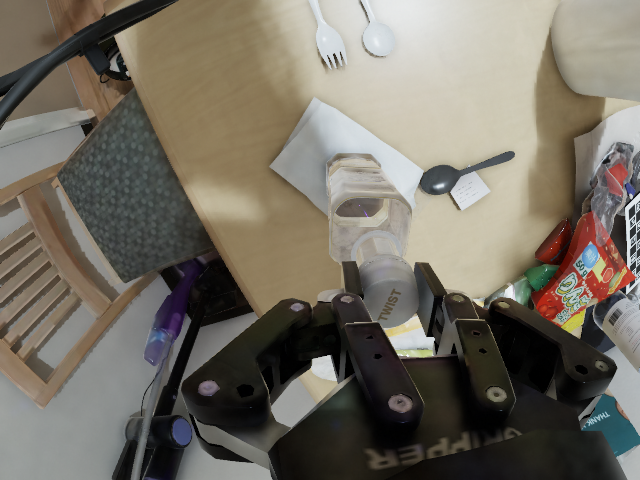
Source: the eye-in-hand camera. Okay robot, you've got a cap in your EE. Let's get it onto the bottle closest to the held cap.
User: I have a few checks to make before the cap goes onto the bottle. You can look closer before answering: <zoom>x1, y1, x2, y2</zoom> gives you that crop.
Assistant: <zoom>320, 200, 440, 320</zoom>
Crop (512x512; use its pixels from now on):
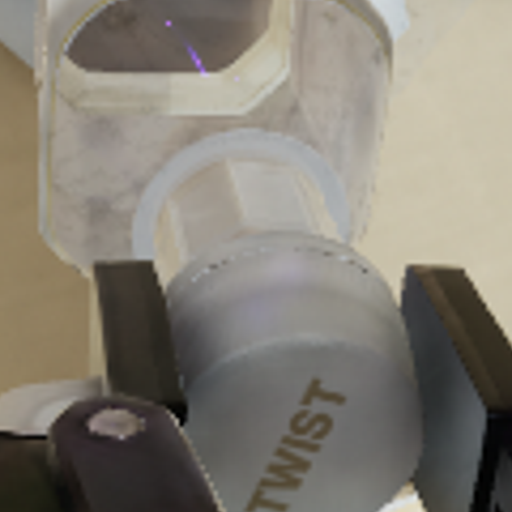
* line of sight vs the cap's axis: 34.3°
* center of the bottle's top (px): [261, 303]
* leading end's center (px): [272, 345]
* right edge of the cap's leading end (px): [398, 309]
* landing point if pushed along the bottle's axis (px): [251, 273]
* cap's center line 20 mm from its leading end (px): [296, 444]
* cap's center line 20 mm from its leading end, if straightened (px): [299, 442]
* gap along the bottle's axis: 17.9 mm
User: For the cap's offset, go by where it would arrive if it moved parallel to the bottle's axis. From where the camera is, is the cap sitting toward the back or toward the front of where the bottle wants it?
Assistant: front
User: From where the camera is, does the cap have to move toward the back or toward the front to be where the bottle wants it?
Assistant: back
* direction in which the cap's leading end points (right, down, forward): [0.03, -0.44, 0.90]
